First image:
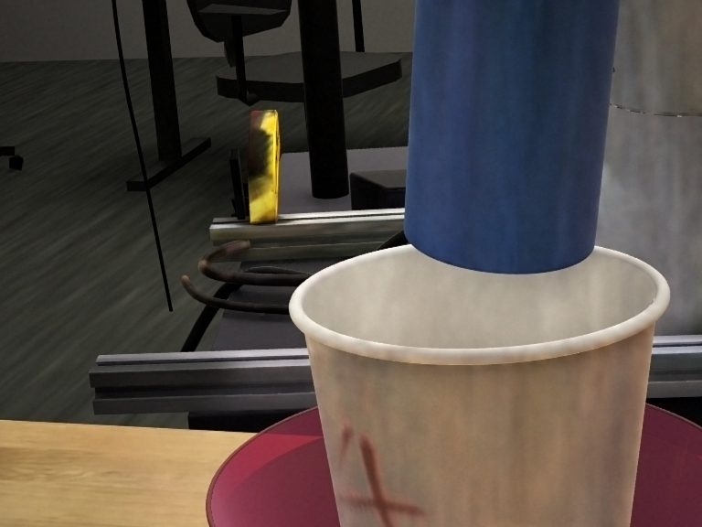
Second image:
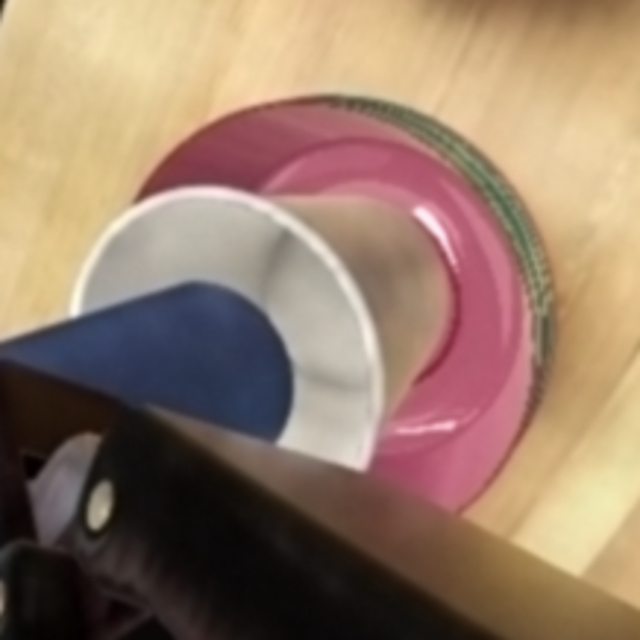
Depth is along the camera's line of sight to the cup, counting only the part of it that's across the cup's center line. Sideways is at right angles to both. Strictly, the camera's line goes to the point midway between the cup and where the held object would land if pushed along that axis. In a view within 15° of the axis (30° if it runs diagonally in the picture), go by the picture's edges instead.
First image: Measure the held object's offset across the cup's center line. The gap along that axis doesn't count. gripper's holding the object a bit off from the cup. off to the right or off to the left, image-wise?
to the right

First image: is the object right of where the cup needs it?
yes

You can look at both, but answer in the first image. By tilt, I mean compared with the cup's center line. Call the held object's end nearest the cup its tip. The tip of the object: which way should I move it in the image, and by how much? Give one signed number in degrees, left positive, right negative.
-6°

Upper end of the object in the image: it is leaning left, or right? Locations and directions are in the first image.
right

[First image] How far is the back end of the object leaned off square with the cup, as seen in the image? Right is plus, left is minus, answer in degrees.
6°

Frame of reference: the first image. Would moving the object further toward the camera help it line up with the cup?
No

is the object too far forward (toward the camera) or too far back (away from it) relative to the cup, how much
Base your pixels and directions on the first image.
too far forward, 3 mm

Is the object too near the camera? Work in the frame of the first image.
Yes

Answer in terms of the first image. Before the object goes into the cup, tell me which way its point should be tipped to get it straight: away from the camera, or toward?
Toward

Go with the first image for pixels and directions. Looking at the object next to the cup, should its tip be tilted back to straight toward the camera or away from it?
Its tip should be tilted back toward the camera.

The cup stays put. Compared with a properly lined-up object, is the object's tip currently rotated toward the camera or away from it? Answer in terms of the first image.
The tip is rotated 5° away from the camera.
